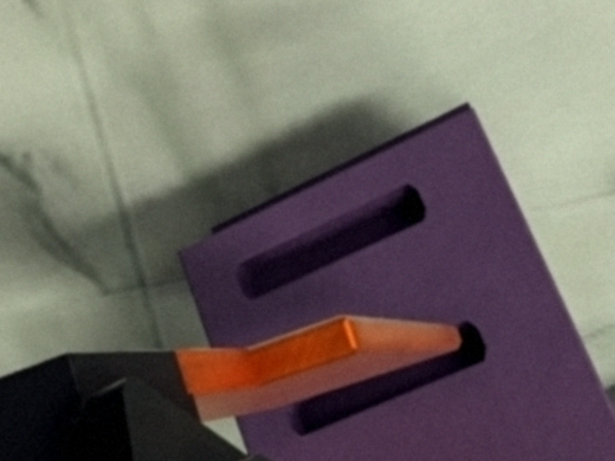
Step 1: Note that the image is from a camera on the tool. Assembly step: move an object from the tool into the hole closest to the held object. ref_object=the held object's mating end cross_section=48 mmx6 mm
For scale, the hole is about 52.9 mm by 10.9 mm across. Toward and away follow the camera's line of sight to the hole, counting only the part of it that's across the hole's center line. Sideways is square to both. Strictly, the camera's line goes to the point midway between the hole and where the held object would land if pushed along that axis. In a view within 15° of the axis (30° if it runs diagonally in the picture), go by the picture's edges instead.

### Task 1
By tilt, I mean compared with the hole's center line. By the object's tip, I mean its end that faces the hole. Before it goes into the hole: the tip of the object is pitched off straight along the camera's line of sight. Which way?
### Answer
Away from the lens
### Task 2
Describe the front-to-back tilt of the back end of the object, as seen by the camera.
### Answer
Leaning toward the camera
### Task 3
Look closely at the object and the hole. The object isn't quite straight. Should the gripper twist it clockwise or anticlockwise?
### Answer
anticlockwise
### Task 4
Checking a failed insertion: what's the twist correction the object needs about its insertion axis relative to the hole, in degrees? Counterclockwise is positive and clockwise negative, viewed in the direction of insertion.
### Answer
5°
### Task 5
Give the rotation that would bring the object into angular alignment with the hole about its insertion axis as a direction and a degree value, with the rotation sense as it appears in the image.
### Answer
anticlockwise 5 deg
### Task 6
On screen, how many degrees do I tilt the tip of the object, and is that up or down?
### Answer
8°, down
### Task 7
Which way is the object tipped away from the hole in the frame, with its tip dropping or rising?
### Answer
rising
